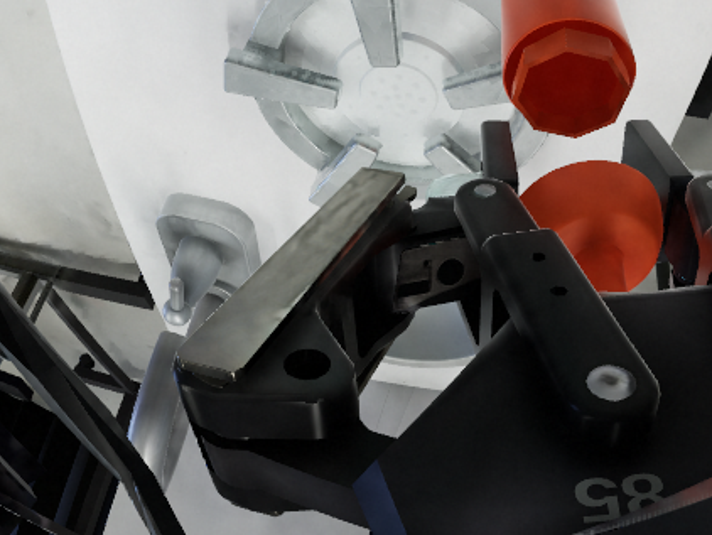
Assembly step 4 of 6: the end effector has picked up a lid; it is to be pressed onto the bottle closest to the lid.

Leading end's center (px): [584, 223]
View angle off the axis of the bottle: 40 deg
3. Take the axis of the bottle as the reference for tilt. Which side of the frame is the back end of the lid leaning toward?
Right
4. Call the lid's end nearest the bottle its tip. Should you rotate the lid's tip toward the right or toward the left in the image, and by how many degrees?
Toward the right, 8°
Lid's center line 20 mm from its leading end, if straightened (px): [588, 297]
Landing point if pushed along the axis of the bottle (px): [579, 132]
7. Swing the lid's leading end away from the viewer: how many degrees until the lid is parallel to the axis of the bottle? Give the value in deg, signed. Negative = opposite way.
-9
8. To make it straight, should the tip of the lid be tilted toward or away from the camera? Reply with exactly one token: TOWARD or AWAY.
TOWARD
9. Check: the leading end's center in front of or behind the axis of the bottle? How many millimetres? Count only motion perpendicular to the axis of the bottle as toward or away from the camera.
Behind, 13 mm
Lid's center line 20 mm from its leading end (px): [601, 286]
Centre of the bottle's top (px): [571, 95]
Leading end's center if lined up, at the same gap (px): [576, 186]
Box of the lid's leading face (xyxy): [506, 159, 659, 277]
